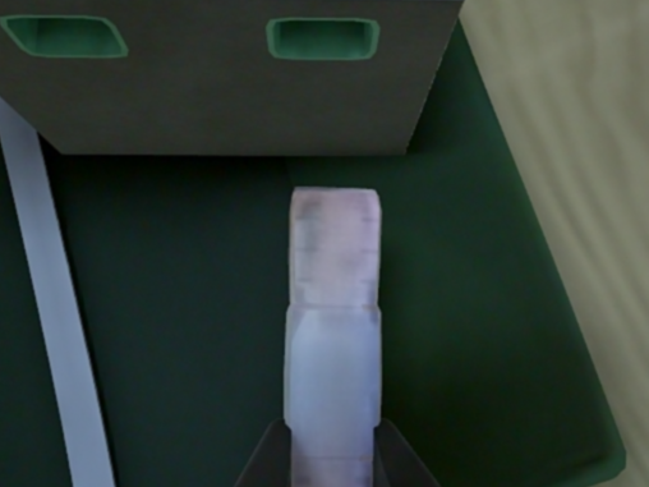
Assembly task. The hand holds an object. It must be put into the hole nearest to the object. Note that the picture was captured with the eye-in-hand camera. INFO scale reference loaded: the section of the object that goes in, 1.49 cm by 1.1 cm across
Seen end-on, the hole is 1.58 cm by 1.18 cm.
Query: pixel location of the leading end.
(334, 190)
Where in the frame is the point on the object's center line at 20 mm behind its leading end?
(332, 310)
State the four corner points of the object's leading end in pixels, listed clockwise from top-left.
(293, 182), (380, 186), (372, 197), (290, 194)
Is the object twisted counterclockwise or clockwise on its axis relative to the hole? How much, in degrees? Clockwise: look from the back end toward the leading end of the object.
4 degrees clockwise
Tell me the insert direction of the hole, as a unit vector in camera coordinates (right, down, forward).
[0.00, -0.98, 0.21]
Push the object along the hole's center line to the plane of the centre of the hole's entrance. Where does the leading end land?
(334, 67)
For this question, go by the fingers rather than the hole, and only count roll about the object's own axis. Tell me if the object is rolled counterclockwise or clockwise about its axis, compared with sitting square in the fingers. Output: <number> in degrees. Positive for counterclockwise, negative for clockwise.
-4
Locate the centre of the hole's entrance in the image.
(322, 40)
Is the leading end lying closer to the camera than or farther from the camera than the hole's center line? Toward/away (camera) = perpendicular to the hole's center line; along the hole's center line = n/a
Farther
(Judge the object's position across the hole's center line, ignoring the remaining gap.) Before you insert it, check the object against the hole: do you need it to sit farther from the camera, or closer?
Closer
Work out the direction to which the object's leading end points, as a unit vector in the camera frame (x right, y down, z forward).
[0.02, -0.99, 0.14]
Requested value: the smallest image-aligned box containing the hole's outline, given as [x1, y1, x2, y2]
[271, 20, 375, 58]
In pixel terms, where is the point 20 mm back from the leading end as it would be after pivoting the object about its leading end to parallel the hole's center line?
(334, 309)
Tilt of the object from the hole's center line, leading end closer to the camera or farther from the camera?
Closer
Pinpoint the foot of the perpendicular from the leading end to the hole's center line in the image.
(322, 172)
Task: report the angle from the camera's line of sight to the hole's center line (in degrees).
61
